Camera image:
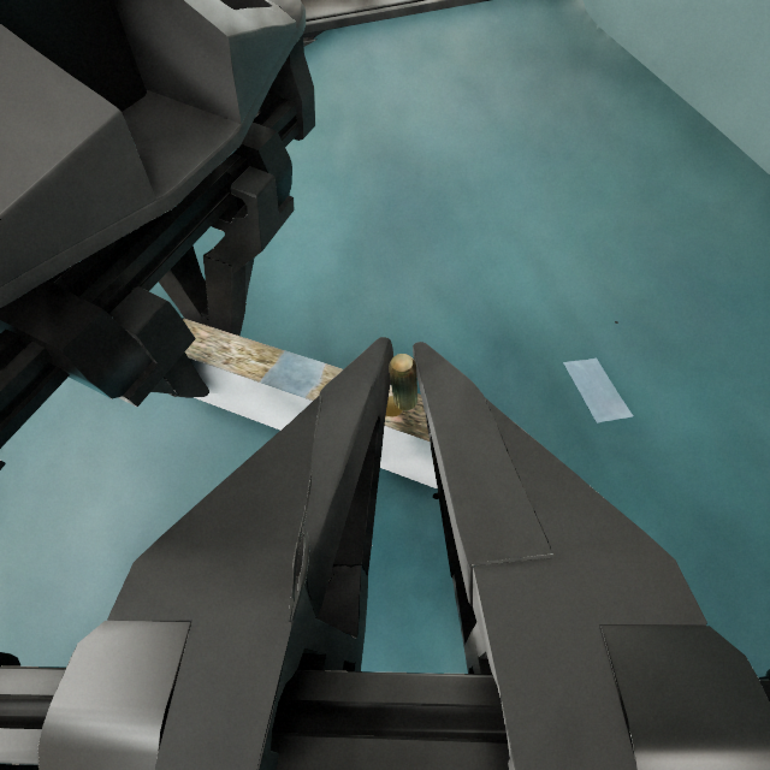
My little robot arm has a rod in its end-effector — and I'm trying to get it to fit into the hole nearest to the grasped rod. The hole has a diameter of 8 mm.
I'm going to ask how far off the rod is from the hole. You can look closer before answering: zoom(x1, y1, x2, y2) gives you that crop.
zoom(330, 320, 460, 450)
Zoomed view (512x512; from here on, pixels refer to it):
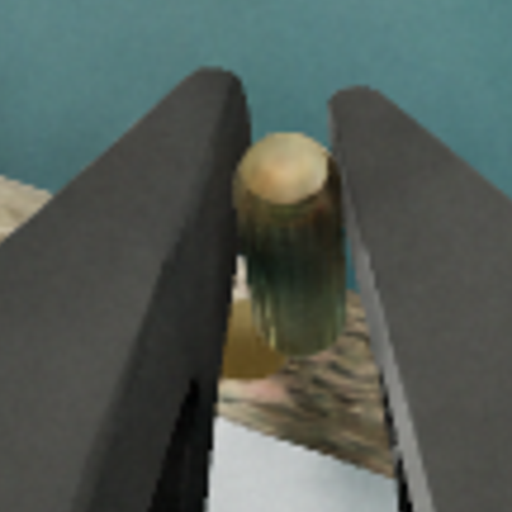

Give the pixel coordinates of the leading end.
[301, 326]

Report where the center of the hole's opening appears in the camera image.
[246, 340]

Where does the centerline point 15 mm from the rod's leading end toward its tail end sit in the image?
[292, 235]

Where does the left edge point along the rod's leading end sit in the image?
[258, 331]

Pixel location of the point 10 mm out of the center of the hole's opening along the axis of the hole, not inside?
[239, 286]

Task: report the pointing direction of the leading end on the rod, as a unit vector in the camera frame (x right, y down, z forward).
[0.09, 0.50, 0.86]

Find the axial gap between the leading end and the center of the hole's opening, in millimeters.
6

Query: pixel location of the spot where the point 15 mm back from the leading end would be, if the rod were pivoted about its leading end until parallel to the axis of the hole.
[296, 236]

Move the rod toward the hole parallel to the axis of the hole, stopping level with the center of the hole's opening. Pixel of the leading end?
[303, 357]

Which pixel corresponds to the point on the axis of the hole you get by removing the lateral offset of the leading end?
[242, 309]

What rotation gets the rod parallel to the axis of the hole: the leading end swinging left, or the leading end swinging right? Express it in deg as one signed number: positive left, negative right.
1

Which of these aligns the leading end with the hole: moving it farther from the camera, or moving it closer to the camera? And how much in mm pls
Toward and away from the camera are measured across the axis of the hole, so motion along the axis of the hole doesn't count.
2 mm farther
